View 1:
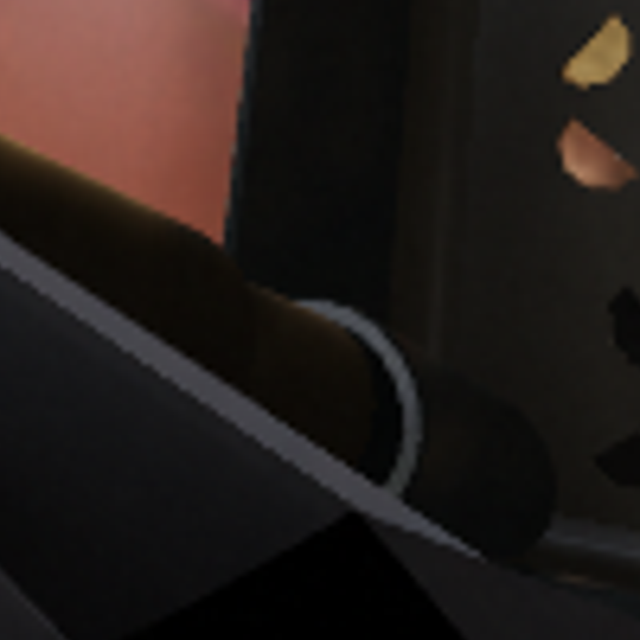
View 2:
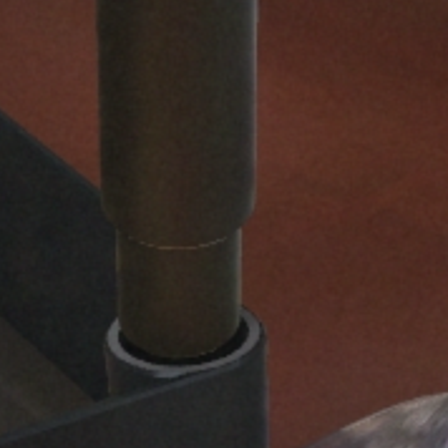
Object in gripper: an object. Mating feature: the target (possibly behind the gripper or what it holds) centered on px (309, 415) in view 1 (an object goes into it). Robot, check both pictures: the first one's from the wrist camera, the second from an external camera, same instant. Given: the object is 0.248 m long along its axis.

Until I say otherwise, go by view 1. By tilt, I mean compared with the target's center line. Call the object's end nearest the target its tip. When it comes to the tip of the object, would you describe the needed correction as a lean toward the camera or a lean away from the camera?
Away
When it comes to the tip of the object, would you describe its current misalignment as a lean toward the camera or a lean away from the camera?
Toward
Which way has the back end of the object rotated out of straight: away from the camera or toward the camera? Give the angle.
Away from the camera, 12°
